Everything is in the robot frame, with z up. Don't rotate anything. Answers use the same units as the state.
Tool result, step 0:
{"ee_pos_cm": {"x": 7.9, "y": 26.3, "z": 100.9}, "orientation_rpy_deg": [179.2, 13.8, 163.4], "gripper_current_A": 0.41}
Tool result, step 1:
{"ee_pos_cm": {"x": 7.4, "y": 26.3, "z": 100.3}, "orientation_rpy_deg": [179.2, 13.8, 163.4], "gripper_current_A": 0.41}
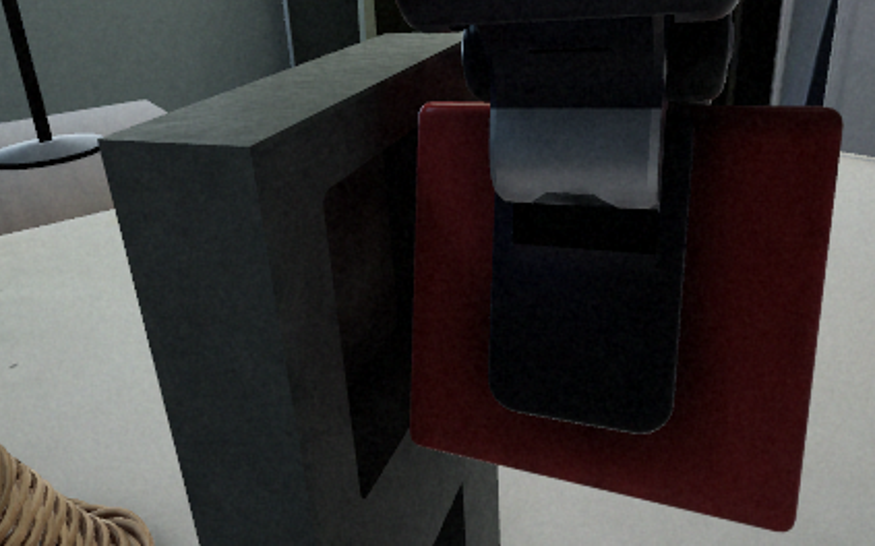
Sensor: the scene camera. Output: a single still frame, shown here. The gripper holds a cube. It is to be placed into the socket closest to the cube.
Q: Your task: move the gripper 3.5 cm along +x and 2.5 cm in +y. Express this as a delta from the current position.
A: {"x": 3.5, "y": 2.5, "z": 0.0}

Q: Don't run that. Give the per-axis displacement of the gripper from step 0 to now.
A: {"x": -0.5, "y": 0.0, "z": -0.6}
